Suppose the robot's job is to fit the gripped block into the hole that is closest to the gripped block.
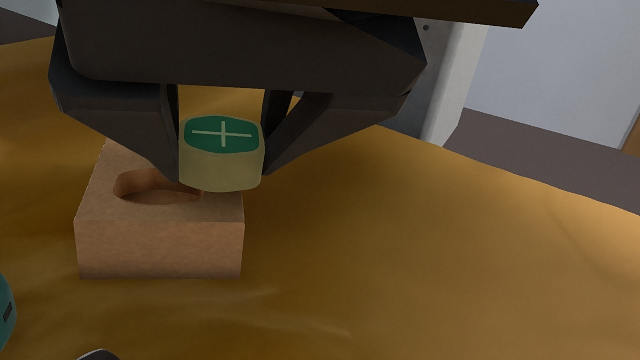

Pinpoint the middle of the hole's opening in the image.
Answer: (159, 185)
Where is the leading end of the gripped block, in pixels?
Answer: (218, 168)
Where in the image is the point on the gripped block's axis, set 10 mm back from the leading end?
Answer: (220, 147)
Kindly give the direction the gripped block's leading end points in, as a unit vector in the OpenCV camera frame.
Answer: [-0.20, 0.73, 0.65]
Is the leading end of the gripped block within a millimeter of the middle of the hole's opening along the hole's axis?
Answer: no
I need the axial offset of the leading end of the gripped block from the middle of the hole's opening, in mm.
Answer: 7
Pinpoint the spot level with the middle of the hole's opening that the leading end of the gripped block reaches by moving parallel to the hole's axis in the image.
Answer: (217, 186)
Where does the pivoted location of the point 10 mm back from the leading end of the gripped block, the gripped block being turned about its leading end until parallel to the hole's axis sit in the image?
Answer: (220, 144)
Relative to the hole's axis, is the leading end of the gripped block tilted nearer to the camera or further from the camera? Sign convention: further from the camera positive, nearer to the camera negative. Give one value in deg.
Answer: 12
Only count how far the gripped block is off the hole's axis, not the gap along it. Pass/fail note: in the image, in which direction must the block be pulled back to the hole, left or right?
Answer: Left
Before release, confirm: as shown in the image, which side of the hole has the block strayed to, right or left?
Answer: Right
